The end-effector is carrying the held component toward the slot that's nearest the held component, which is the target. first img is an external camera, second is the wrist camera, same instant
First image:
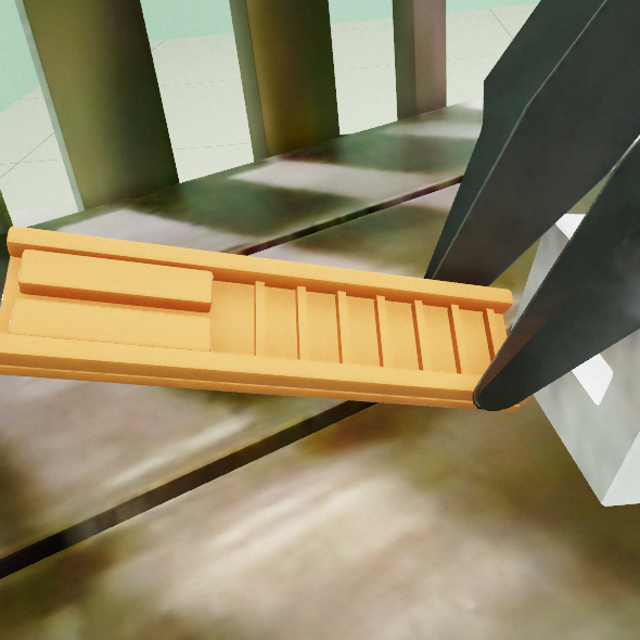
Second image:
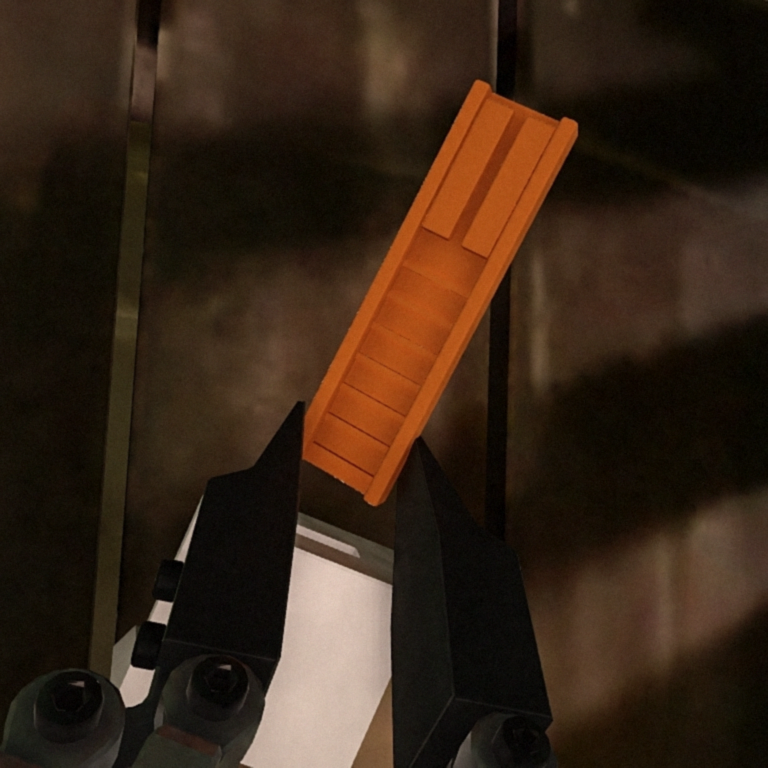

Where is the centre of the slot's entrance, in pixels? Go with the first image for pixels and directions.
(576, 350)
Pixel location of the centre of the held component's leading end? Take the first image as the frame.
(513, 350)
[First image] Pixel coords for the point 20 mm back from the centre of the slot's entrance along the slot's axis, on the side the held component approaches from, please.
(457, 354)
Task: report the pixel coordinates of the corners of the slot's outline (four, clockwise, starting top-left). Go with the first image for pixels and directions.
(556, 298), (614, 372), (598, 407), (543, 331)
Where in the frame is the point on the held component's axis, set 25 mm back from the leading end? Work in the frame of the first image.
(358, 334)
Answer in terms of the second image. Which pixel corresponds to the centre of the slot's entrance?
(308, 533)
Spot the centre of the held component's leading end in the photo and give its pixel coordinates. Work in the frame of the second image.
(334, 479)
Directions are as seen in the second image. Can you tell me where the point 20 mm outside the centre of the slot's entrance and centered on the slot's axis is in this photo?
(353, 430)
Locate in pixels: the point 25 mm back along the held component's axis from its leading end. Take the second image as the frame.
(399, 354)
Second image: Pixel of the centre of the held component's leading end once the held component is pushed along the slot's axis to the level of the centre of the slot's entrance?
(310, 534)
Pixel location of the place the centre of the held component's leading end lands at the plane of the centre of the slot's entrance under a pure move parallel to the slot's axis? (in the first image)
(575, 348)
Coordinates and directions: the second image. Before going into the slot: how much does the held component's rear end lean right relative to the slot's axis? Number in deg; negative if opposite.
3
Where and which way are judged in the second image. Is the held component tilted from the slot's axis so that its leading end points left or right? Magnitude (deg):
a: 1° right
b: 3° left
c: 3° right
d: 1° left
b
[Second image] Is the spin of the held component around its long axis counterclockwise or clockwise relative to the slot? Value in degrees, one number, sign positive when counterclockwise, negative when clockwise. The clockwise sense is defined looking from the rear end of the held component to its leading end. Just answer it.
-23
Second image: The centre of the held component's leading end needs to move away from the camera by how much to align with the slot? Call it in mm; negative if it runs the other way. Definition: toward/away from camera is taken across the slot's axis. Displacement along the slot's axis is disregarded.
0.1
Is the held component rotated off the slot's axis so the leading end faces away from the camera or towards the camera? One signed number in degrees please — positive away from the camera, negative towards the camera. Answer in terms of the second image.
6
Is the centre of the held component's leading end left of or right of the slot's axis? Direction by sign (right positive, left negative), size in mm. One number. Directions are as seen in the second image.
0.4
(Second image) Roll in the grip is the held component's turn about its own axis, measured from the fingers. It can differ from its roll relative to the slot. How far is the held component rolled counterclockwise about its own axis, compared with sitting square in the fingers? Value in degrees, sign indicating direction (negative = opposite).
-25
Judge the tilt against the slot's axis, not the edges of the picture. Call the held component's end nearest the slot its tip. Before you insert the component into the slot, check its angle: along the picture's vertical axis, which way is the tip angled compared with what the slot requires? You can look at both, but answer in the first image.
Down
